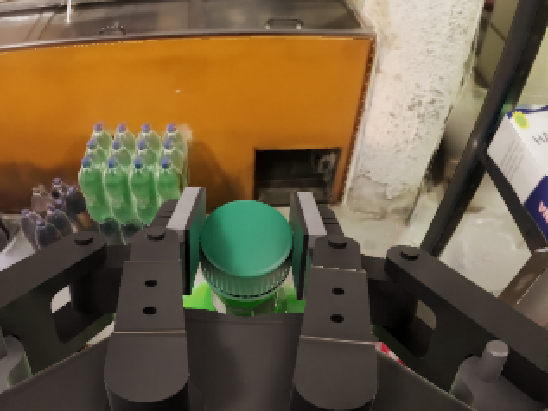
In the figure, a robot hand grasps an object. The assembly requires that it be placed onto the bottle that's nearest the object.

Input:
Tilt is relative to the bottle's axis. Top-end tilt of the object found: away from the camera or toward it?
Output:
The top end is tilted 4° toward the camera.
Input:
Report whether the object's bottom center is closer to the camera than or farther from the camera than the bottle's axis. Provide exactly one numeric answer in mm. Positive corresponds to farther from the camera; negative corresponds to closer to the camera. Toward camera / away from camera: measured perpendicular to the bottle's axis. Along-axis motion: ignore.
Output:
0.4
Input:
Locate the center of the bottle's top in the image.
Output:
[245, 281]
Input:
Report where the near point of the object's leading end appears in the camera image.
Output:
[244, 301]
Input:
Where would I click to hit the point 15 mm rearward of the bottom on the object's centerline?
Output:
[246, 237]
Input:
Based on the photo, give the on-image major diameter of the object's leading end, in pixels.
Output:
90 px
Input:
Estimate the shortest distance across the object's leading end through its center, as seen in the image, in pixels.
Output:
76 px
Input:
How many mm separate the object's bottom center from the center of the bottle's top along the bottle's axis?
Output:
12.9 mm
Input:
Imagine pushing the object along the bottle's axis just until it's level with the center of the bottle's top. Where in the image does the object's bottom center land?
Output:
[245, 280]
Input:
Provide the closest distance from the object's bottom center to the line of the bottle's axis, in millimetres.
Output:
0.5 mm
